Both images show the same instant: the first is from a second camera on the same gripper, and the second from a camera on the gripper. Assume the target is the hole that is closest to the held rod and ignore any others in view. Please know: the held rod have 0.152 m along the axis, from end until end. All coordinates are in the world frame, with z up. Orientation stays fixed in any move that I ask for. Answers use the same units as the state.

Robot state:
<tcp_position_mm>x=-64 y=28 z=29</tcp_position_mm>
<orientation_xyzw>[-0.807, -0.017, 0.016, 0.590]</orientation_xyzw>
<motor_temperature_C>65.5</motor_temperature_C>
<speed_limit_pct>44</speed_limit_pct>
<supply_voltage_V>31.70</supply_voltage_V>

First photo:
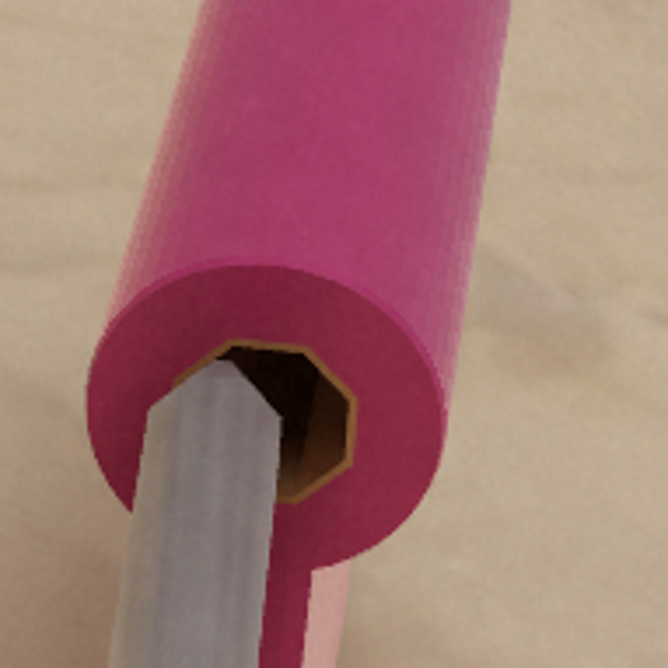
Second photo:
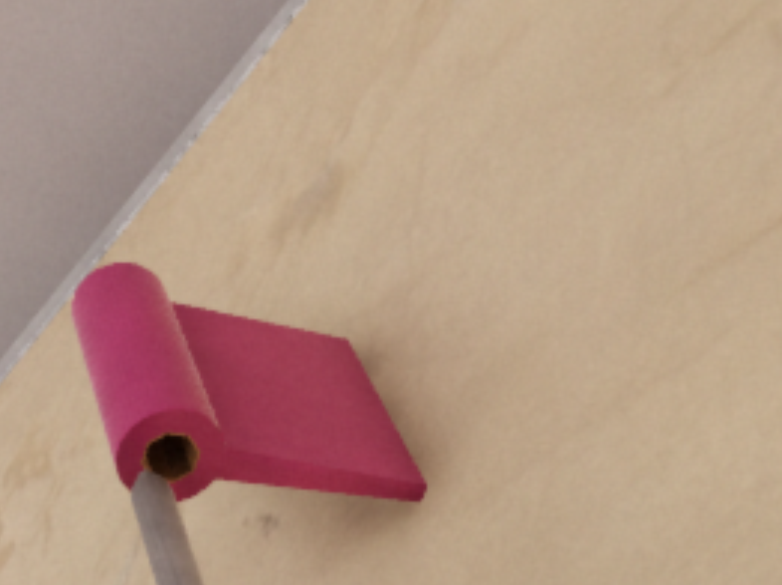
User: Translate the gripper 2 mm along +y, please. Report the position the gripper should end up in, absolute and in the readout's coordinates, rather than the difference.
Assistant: x=-64 y=30 z=29
